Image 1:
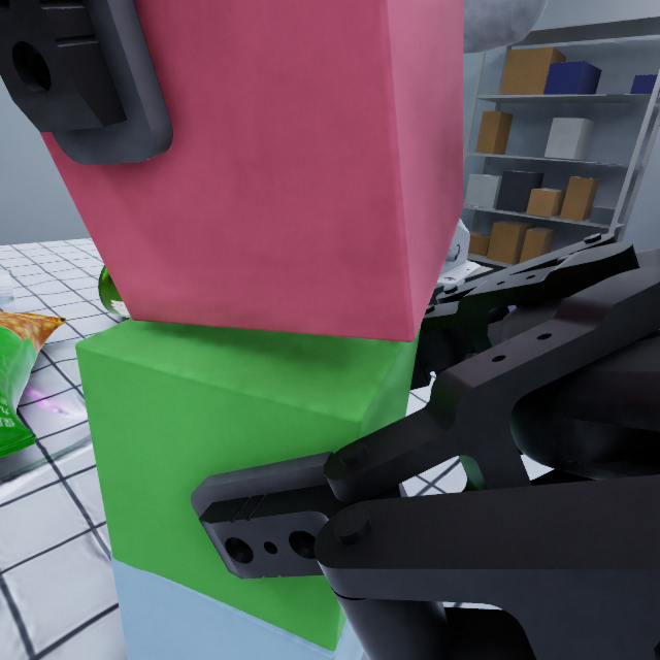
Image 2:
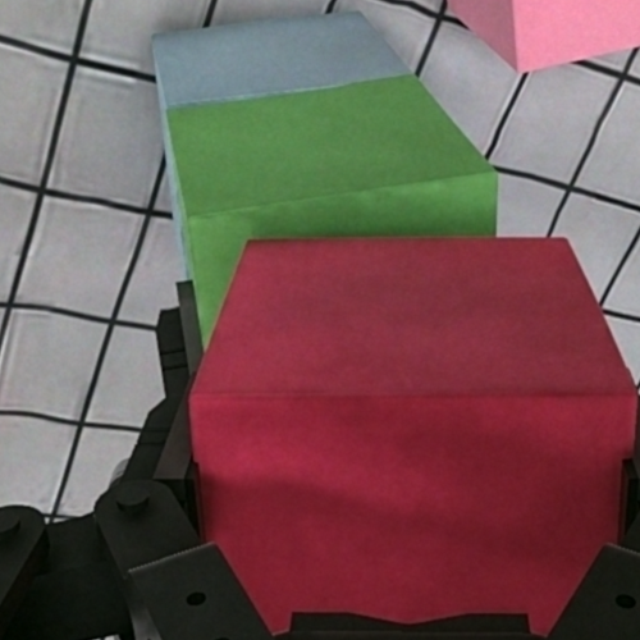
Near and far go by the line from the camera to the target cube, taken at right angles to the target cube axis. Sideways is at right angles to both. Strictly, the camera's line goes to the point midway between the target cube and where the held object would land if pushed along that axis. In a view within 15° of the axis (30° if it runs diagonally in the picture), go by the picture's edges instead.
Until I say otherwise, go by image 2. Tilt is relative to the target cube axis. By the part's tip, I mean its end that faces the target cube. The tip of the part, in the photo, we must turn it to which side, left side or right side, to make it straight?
left
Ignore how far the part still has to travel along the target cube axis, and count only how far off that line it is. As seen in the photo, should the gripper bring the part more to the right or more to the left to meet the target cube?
It should bring it more to the left.
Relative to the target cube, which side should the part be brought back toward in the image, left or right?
Left
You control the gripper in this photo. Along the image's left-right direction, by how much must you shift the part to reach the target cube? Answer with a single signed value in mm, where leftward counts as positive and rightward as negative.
+5.9 mm
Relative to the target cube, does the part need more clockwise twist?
No.
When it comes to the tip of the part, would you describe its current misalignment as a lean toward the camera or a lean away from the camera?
Away
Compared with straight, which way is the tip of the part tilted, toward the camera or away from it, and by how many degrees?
Away from the camera, 14°
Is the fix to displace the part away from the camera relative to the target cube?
No
